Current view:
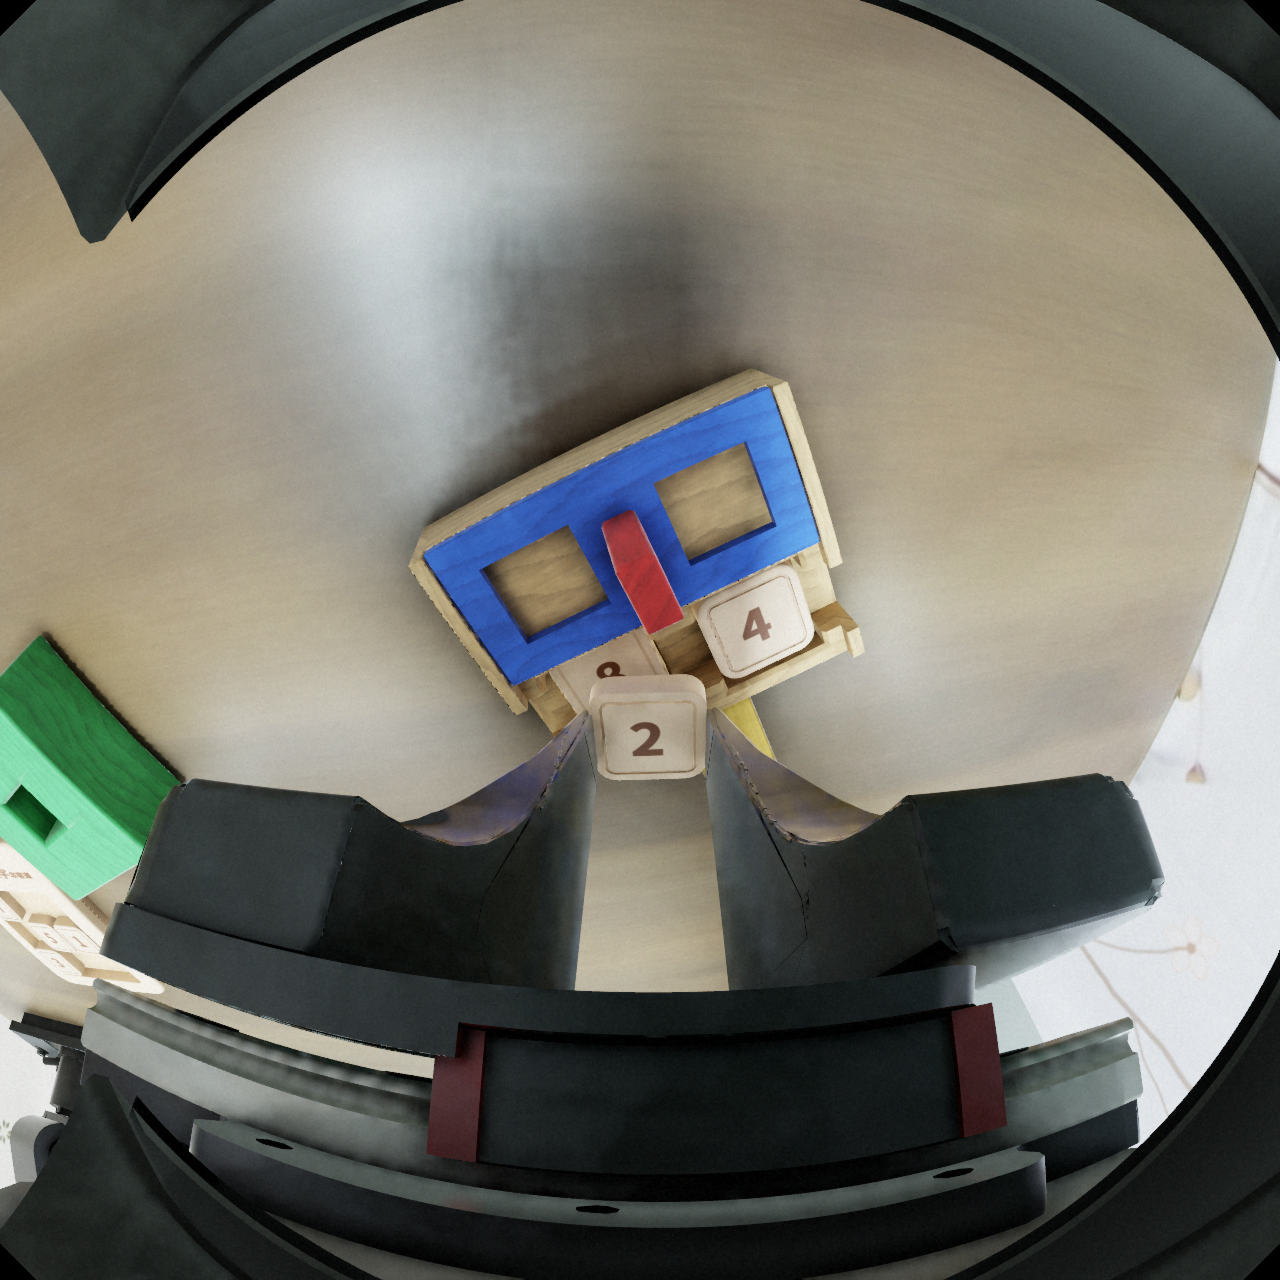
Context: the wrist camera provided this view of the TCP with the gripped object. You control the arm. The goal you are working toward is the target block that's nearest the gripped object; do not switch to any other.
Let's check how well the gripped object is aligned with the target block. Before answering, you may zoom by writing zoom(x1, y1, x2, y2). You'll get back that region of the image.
zoom(480, 540, 780, 840)
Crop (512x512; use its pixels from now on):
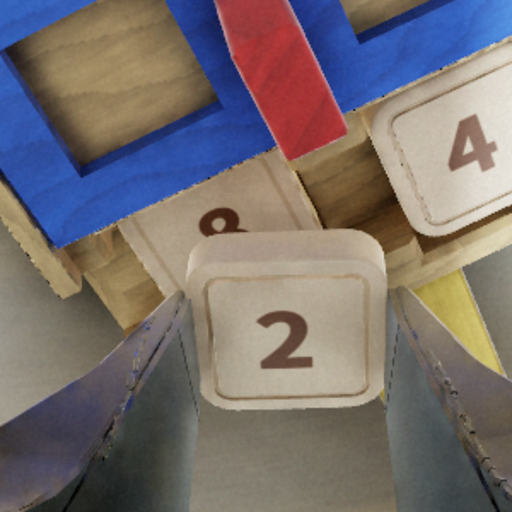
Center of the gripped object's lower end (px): [289, 307]
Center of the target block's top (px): [223, 234]
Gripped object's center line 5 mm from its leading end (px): [288, 328]
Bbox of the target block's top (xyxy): [101, 127, 337, 328]
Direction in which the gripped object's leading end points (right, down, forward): [0.02, -0.51, 0.86]
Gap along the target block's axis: 16.1 mm
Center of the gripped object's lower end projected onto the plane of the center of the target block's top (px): [271, 244]
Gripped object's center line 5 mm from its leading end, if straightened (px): [295, 329]
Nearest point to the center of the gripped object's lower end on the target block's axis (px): [238, 297]

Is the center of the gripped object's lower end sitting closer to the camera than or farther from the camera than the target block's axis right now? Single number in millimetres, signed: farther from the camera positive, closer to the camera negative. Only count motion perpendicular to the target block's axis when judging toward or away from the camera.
+4.3

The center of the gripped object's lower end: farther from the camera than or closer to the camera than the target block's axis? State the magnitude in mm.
4.3 mm farther

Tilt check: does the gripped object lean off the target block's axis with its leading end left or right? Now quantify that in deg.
10° right

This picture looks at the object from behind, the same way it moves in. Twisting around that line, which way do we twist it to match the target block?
Counterclockwise.

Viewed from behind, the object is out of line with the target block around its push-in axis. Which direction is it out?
Clockwise

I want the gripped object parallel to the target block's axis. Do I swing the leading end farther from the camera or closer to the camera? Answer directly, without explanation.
Closer

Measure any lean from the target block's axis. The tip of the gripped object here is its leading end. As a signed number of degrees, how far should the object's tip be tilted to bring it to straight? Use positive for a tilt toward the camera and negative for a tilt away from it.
+4°

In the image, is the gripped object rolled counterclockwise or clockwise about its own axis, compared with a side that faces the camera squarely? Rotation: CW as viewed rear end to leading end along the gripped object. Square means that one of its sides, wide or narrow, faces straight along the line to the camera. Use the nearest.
Counterclockwise
